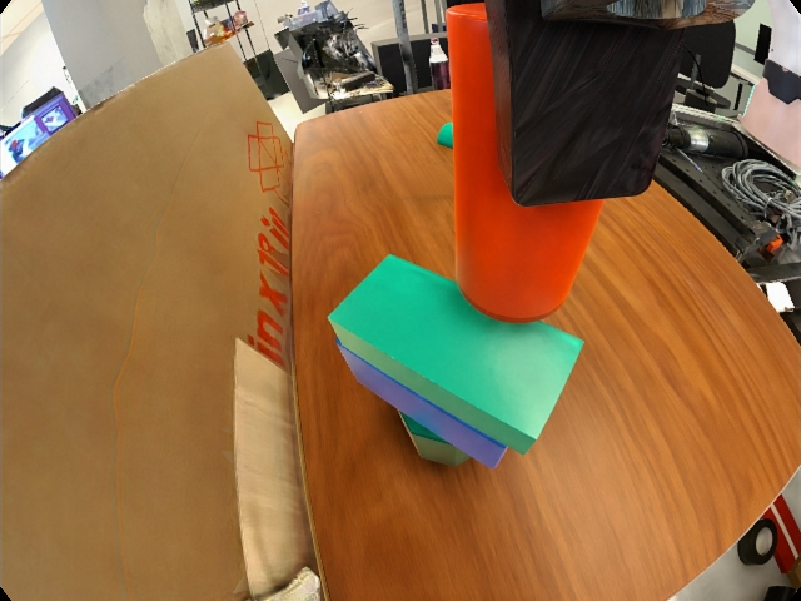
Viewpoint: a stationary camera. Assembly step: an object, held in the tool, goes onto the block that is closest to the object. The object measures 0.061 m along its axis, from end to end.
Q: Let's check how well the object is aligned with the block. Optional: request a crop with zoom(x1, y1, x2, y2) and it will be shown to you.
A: zoom(230, 121, 710, 601)
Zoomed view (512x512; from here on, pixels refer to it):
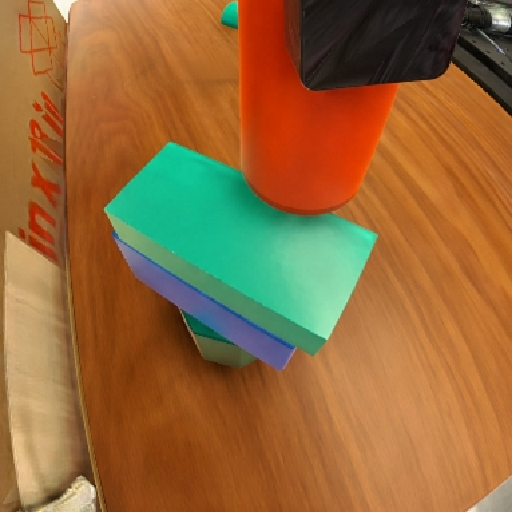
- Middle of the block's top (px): (236, 222)
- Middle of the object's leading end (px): (301, 163)
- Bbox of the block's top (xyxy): [102, 140, 378, 341]
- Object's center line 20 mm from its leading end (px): (313, 98)
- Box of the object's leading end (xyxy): [240, 120, 361, 217]
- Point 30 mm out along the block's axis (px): (231, 120)
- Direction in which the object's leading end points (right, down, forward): [0.12, 0.58, 0.80]
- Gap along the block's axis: 5.9 mm
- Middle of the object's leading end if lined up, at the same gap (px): (235, 207)
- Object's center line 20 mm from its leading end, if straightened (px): (310, 95)
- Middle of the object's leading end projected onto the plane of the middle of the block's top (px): (299, 180)
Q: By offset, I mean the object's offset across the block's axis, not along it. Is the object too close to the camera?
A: No.
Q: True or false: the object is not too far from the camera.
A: False
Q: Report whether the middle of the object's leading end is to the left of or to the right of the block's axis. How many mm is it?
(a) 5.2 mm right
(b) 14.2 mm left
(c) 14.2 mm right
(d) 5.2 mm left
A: c
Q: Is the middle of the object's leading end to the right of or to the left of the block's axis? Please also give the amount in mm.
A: Right, 14.2 mm
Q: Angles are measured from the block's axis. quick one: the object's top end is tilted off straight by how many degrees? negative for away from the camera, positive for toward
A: +3°
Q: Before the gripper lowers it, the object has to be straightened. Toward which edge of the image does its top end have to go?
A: Left
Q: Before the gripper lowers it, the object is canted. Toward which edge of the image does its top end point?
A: Right
